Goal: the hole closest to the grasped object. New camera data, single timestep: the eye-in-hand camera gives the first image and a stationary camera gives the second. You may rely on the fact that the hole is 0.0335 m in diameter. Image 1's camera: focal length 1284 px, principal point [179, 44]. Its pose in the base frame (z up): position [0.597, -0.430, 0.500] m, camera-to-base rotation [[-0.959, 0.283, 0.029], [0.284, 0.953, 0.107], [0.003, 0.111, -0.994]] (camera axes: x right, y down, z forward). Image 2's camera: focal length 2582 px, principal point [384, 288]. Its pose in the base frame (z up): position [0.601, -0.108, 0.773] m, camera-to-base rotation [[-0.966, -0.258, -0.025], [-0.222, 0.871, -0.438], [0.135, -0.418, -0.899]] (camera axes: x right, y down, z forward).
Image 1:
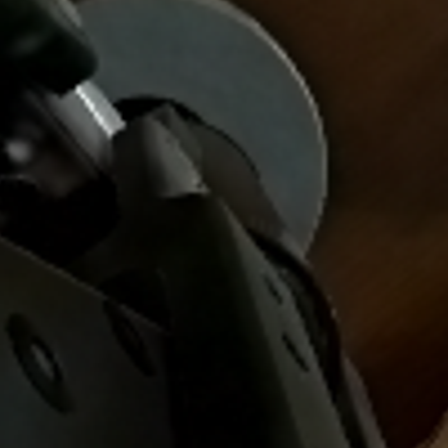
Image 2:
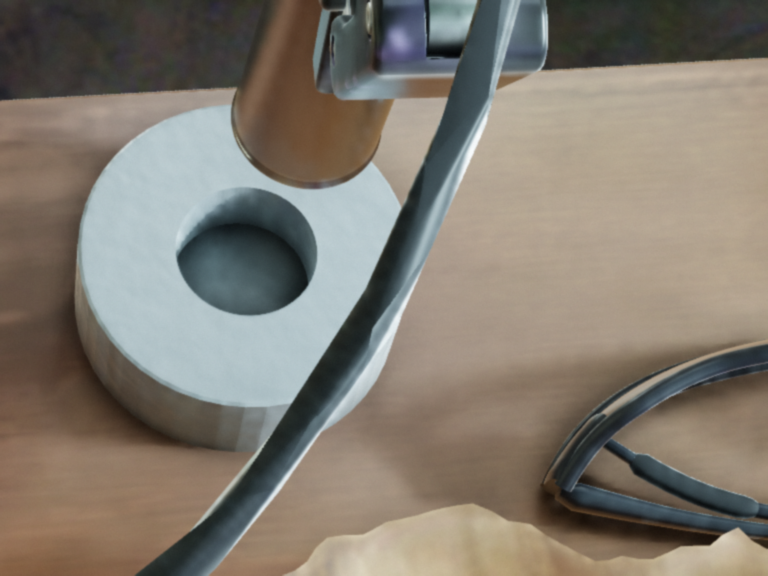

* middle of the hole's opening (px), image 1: [146, 171]
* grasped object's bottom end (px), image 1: [168, 211]
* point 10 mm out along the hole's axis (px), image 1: [144, 181]
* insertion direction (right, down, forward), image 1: [0.00, -0.11, 0.99]
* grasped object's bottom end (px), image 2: [305, 122]
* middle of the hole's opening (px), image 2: [246, 250]
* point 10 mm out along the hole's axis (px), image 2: [250, 232]
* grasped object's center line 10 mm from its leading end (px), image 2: [313, 99]
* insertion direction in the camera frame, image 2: [-0.13, 0.42, 0.90]
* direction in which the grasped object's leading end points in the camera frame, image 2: [-0.19, 0.42, 0.89]
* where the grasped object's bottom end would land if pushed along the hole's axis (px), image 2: [278, 242]
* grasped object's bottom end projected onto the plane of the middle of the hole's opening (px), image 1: [170, 145]

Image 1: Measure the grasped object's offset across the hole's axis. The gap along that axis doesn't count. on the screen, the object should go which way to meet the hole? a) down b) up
a

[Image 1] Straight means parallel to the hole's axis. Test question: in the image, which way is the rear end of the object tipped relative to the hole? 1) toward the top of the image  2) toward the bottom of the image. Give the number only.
1

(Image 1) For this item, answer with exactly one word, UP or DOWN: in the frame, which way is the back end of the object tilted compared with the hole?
UP
